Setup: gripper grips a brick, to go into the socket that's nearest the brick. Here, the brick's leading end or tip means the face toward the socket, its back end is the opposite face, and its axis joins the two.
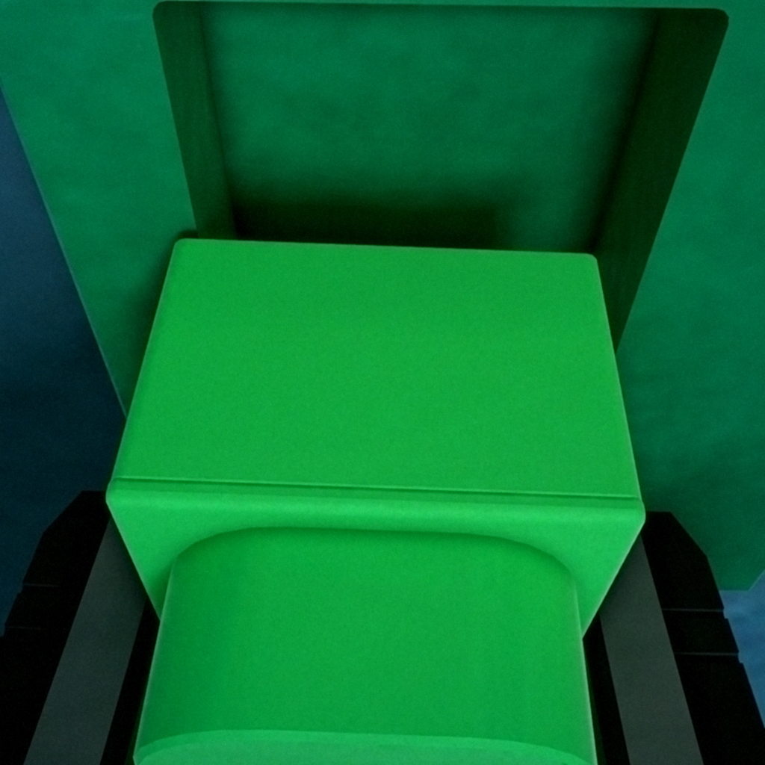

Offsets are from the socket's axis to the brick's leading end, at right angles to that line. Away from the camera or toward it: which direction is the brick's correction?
Toward the camera.

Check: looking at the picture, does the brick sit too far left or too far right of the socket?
Too far left

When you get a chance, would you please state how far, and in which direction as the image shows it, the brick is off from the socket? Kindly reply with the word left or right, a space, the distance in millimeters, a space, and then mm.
left 3.9 mm

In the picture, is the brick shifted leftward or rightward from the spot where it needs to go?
It's shifted leftward.
